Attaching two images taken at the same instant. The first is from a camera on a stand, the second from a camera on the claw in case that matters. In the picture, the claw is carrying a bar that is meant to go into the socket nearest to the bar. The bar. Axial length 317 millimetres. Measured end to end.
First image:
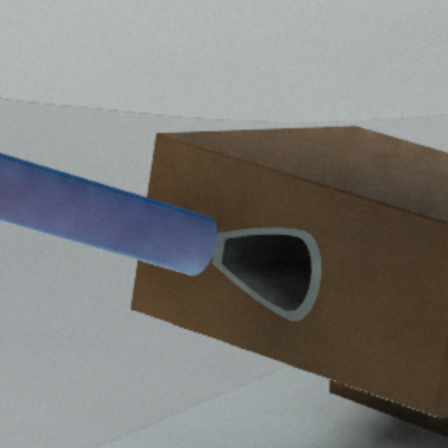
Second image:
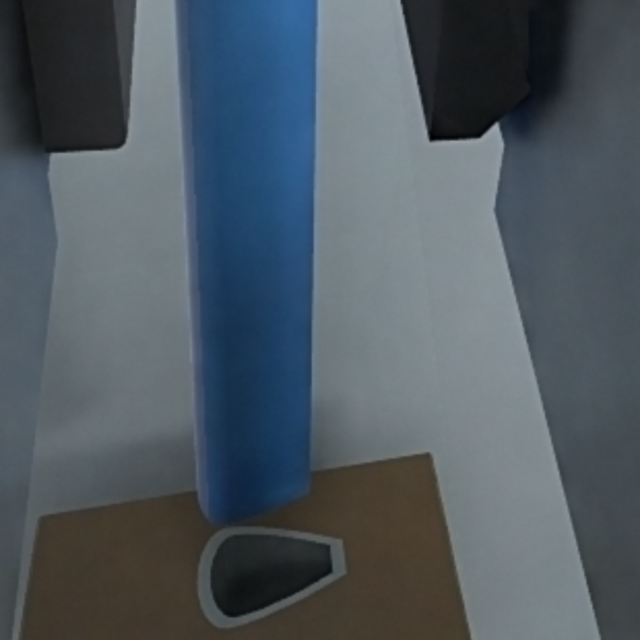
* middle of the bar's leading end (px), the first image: (179, 238)
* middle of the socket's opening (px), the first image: (266, 265)
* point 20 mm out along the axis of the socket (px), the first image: (159, 274)
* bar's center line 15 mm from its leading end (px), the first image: (93, 213)
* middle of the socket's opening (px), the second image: (270, 568)
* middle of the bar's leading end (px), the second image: (253, 483)
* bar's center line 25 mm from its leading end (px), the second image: (250, 342)
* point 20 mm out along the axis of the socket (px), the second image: (250, 429)
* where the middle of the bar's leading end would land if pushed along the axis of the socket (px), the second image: (271, 608)
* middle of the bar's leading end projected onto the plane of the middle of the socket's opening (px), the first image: (273, 232)
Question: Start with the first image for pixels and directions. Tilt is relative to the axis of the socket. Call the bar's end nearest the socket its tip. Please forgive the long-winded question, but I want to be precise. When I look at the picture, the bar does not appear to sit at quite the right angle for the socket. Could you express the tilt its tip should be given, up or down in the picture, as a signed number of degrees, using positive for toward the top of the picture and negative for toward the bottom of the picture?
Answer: +14.6°
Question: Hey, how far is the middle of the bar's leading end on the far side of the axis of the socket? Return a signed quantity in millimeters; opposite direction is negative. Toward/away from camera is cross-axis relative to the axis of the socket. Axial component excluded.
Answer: -1.5
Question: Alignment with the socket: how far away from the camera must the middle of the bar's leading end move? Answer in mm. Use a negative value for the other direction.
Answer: +1.5
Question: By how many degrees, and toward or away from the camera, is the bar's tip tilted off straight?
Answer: 1.7 degrees, toward the camera.
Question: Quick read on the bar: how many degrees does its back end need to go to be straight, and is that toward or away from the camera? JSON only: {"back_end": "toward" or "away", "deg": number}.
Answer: {"back_end": "toward", "deg": 1.7}
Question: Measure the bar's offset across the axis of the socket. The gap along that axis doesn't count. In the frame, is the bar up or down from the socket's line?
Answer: It's up from the line in the frame.
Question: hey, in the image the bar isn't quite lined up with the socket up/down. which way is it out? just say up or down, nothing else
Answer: up
